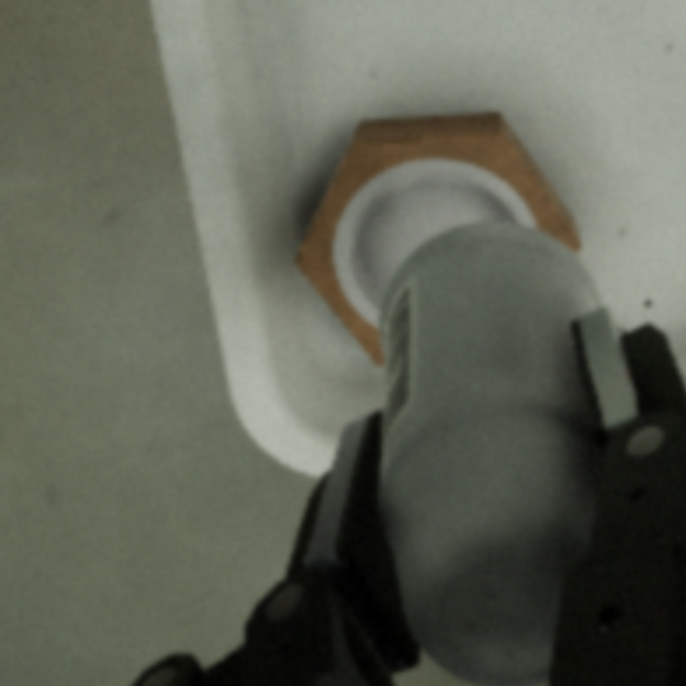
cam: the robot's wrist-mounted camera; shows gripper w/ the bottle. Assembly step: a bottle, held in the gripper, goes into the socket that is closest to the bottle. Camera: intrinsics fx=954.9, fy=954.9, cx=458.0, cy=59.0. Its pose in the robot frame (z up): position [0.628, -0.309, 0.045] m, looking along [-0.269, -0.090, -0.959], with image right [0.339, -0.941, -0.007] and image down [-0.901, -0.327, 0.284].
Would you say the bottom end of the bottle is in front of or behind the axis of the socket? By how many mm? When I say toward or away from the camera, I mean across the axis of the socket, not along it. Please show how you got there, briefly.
Leading end at [491, 322], socket at [437, 255]
Gap along the axis ≈ 55.7 mm
Pushed straight in, it lands at [485, 203]
Its miss has a component of 52.1 px toward the viewer
Scale that way ≈ 3.49 px/mm
Offset = 52.1 / 3.49 = 14.9 mm
Final answer: 14.9 mm in front

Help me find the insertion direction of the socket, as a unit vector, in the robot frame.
[0.00, 0.00, -1.00]

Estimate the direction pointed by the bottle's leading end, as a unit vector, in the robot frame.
[-0.03, 0.00, -1.00]

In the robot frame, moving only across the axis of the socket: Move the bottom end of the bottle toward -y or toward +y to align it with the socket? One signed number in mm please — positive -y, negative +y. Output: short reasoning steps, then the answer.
Move to the right ≈ -12.5 mm, along [0.33, -0.94, 0.00]
Move away from the viewer ≈ 14.9 mm, along [-0.94, -0.33, 0.00]
y: -12.5 × -0.94 + 14.9 × -0.33 = 6.8 mm
Final answer: -6.8

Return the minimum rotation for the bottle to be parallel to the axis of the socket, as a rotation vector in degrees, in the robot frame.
[0, -2, 0]

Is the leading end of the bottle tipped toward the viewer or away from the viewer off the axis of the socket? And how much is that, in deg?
1° away

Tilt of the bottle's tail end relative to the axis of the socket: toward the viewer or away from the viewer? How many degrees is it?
1° toward
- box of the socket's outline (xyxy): [350, 174, 524, 332]
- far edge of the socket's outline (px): [437, 332]
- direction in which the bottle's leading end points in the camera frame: [0.00, -0.26, 0.97]
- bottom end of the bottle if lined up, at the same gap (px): [429, 385]
